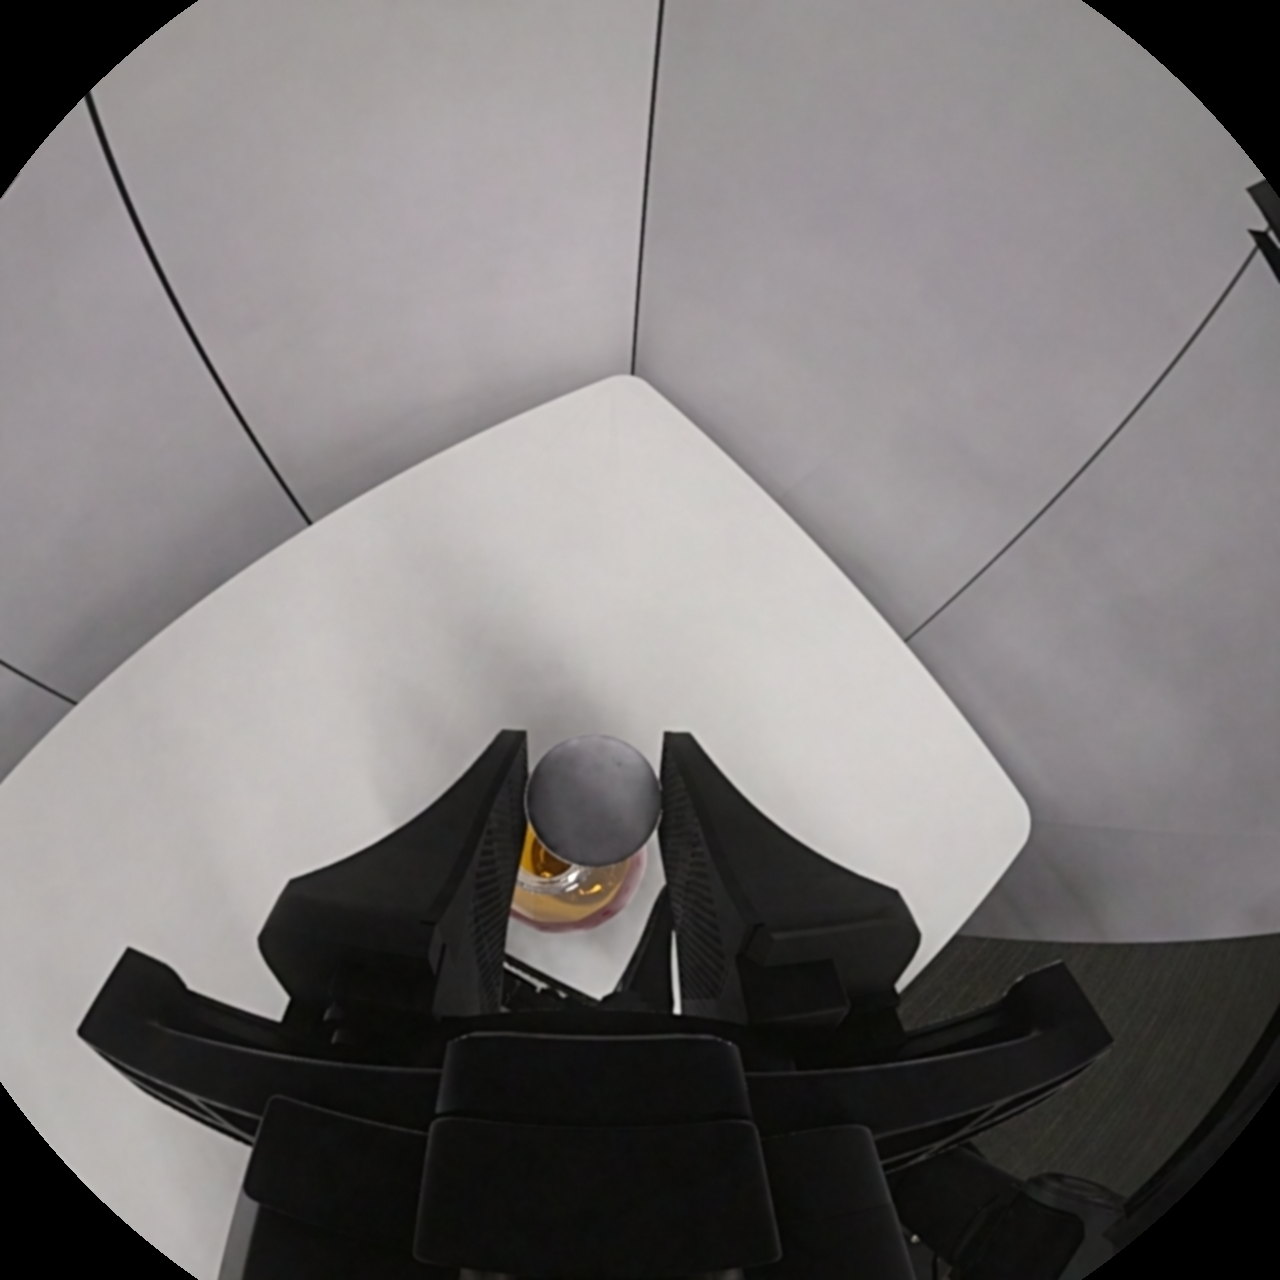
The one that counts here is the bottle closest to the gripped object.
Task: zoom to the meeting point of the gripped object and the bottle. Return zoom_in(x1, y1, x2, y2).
zoom_in(360, 620, 740, 1000)
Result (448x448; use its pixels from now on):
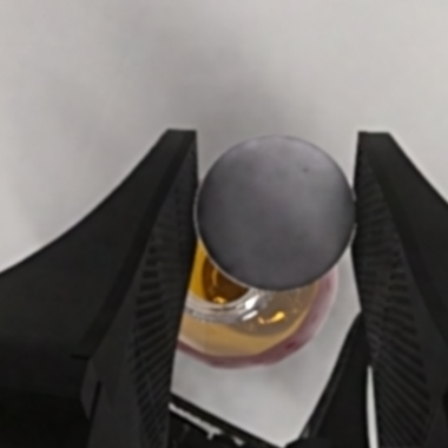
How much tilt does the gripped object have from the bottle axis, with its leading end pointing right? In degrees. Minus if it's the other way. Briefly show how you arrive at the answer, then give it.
Leading end at (277, 218)
10 mm back along its center line: (275, 212)
If it were straight, that would be at (275, 212)
The difference has a component of 0.4 px left
At about 5.33 px/mm, that's 0.4 / 5.33 = 0.1 mm
Its rear end leans asin(0.1 / 10) = 1° that way, so its leading end points right
So: 1
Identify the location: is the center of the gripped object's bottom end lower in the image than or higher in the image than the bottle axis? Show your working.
Leading end at (277, 218), bottle at (211, 258)
Gap along the axis ≈ 13.8 mm
Pushed straight on, it lands at (278, 225)
Its miss has a component of 34.6 px up in the image
Scale that way ≈ 4.39 px/mm
Offset = 34.6 / 4.39 = 7.9 mm
So: higher
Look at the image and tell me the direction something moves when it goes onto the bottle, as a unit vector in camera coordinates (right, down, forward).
[-0.06, 0.42, 0.91]
